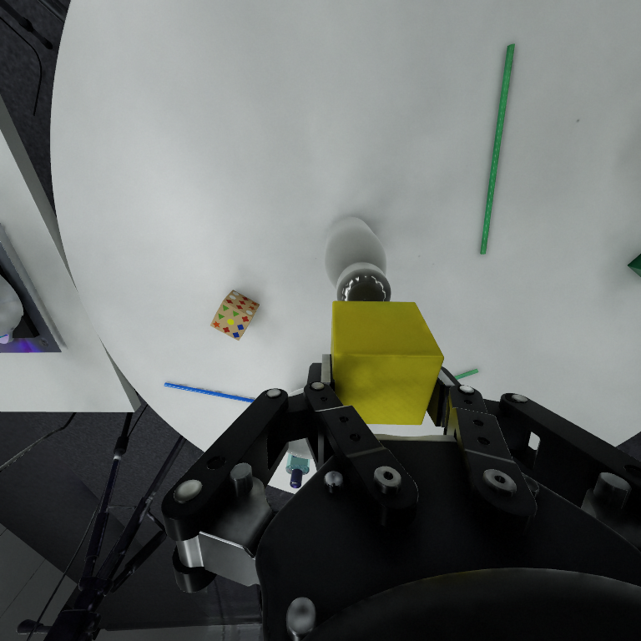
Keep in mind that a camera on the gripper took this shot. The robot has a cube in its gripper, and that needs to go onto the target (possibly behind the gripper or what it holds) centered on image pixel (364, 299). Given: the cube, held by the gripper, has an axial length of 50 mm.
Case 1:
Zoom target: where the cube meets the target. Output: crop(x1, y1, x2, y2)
crop(310, 230, 500, 420)
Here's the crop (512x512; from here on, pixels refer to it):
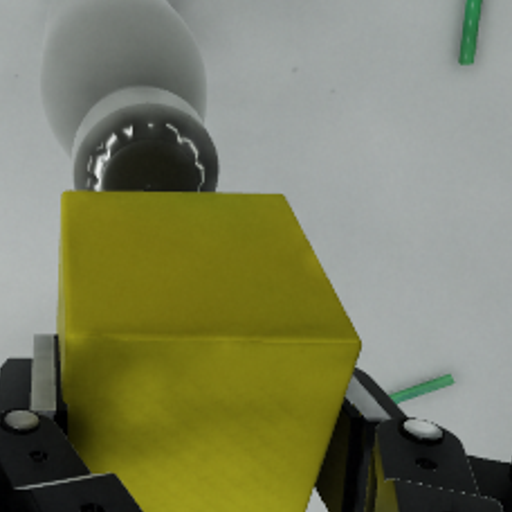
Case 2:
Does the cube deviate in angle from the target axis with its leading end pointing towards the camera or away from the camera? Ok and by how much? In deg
Towards, 7.1 degrees
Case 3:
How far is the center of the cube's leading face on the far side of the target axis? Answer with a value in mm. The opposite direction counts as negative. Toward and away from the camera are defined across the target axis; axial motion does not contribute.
+6.2
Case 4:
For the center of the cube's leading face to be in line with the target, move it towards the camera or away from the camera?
Towards
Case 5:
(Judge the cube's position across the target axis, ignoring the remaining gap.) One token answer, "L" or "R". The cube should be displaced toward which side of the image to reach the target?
R
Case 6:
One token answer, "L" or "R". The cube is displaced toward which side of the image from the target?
L
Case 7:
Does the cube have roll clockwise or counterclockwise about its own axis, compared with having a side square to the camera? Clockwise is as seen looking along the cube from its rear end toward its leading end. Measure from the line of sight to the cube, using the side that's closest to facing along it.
Clockwise
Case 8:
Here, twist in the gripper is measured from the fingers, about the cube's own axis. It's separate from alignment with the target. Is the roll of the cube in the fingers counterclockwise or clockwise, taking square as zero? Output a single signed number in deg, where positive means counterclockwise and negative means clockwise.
-0.5
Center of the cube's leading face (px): (161, 279)
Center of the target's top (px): (148, 186)
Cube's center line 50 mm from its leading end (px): (195, 441)
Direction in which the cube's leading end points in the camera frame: [0.02, -0.55, 0.83]
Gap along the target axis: 42.2 mm
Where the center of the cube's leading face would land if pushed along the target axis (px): (144, 208)
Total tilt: 7.2 degrees
